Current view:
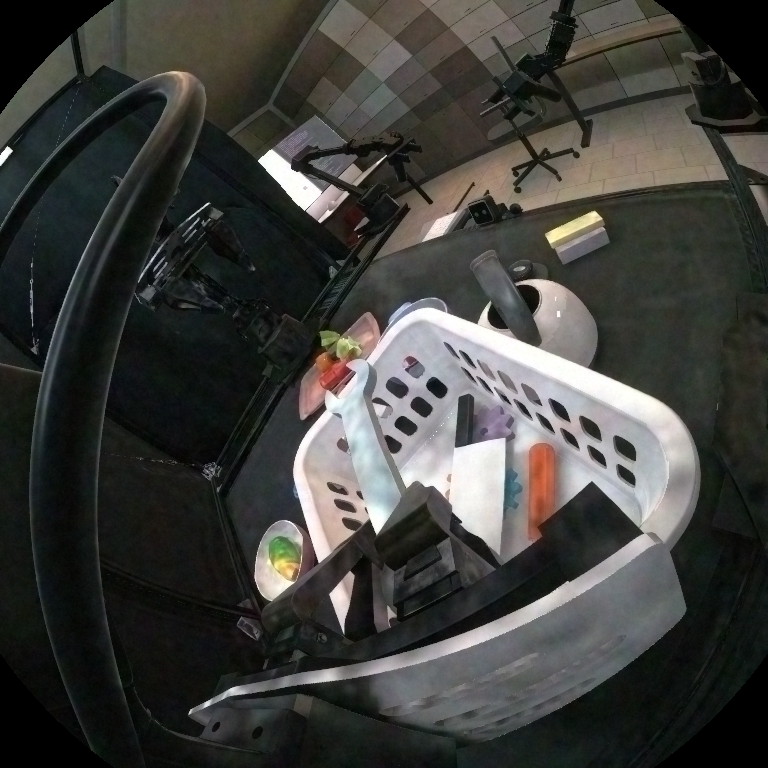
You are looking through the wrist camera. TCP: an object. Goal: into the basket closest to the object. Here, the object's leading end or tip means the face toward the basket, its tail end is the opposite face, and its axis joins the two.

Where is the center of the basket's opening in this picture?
(415, 463)
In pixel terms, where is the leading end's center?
(383, 460)
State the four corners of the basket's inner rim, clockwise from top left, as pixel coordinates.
(413, 316), (688, 453), (406, 720), (300, 456)
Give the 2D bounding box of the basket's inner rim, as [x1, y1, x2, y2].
[300, 316, 688, 720]
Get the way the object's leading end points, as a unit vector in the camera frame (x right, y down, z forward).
[0.65, 0.49, 0.58]
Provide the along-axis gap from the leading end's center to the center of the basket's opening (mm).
24.0 mm
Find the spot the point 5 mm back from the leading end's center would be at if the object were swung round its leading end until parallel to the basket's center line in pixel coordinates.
(376, 457)
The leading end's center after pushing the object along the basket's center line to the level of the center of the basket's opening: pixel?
(409, 475)
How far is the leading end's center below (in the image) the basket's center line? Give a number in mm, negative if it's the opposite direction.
8.0
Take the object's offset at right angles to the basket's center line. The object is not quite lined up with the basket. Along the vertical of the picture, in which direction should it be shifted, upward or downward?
Upward
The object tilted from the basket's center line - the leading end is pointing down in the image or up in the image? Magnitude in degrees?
up, 1 degree
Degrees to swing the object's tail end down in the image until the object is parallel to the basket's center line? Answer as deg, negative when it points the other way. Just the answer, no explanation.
-1
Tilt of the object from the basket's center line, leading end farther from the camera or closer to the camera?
farther
